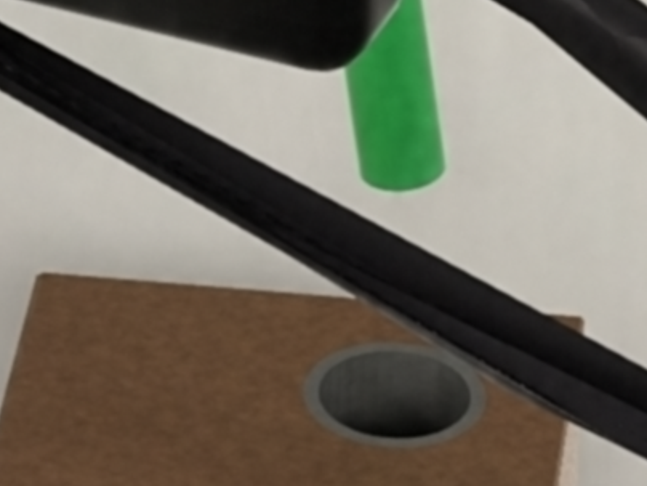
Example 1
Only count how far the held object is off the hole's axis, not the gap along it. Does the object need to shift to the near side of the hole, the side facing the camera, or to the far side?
near

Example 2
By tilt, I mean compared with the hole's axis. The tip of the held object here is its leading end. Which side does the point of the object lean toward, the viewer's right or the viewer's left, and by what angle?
The viewer's right, 7°

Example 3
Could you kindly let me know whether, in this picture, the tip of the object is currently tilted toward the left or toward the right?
The tip is tilted toward the right.

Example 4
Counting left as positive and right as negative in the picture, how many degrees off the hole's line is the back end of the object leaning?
7°
